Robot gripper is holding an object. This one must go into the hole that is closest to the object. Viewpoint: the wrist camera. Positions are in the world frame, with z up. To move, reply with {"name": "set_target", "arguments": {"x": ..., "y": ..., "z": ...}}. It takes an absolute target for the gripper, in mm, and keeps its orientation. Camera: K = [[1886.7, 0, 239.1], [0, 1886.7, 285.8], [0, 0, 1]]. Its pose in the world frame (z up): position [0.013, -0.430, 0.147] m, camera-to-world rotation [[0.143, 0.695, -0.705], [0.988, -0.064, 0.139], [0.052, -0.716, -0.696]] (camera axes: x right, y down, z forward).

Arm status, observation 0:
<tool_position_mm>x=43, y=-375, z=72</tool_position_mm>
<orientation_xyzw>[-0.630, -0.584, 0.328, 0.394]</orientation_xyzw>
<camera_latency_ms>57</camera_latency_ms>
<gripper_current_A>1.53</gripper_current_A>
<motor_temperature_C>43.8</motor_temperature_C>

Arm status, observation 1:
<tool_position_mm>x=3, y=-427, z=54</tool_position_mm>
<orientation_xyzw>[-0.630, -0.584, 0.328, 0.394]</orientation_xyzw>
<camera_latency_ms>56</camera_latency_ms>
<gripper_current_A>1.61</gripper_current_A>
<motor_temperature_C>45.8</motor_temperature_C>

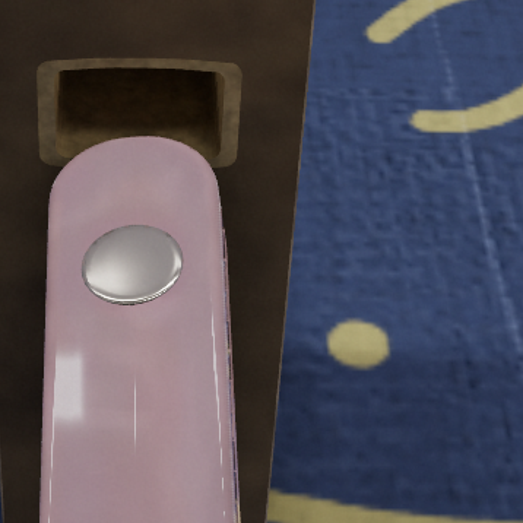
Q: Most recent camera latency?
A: 56 ms

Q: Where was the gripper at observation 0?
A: x=43, y=-375, z=72

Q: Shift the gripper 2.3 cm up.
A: {"name": "set_target", "arguments": {"x": 3, "y": -427, "z": 77}}

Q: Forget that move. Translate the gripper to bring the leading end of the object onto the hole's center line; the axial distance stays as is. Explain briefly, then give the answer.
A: Now at x=3, y=-427, z=54
Move by x=0, y=0, z=-2
x: 3 + 0 = 3
y: -427 + 0 = -427
z: 54 - 2 = 52
=> {"name": "set_target", "arguments": {"x": 3, "y": -427, "z": 52}}
